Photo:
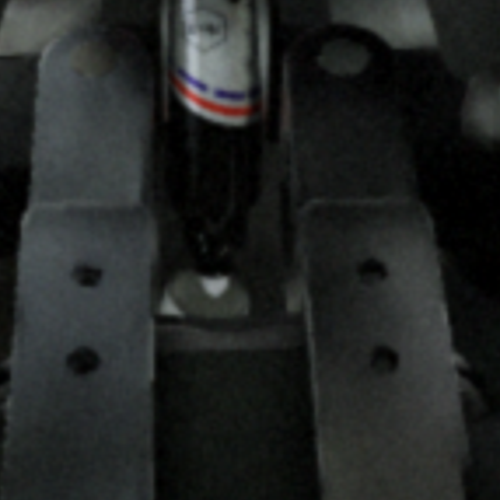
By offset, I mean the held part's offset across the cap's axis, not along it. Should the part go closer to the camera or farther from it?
Farther

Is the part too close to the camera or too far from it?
Too close

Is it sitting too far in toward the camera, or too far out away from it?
Too far in toward the camera

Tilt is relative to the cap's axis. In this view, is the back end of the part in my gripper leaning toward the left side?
Yes

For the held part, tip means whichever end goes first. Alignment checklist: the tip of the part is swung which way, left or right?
right

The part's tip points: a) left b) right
b

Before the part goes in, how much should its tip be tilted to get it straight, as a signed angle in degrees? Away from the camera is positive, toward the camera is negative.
-3°

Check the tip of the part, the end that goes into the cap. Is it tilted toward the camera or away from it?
Away from it

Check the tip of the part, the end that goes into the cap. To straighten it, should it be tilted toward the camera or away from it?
Toward the camera
